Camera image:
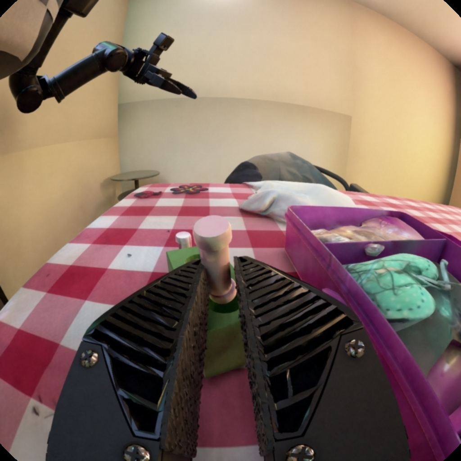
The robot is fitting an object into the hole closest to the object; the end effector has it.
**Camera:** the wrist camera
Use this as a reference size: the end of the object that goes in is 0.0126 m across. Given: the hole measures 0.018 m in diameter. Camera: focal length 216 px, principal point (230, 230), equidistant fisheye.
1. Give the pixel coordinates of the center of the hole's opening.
(224, 299)
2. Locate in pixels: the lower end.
(222, 293)
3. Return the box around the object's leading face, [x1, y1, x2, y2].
[208, 282, 236, 305]
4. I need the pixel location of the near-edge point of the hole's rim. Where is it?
(224, 313)
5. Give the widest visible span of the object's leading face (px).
28
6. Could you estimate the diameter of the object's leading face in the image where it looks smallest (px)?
22
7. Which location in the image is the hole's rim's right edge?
(244, 299)
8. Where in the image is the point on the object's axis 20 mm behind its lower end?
(218, 264)
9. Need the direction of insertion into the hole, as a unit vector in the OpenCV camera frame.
[-0.03, 0.91, 0.42]
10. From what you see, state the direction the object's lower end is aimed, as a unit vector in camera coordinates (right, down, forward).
[0.06, 0.76, 0.64]
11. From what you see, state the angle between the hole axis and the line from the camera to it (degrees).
47
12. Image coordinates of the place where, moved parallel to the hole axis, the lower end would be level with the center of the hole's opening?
(222, 296)
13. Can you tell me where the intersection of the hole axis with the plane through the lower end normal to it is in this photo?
(224, 295)
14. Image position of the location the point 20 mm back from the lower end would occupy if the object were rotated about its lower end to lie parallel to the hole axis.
(223, 255)
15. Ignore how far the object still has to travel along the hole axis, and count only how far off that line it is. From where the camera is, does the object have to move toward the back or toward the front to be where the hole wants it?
front
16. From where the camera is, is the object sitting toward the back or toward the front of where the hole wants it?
back
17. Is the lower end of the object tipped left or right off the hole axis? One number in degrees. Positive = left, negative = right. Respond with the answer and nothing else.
-6
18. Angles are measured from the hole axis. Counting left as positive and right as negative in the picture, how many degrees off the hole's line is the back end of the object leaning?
6°
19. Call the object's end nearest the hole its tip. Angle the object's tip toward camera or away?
toward
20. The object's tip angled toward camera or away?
away
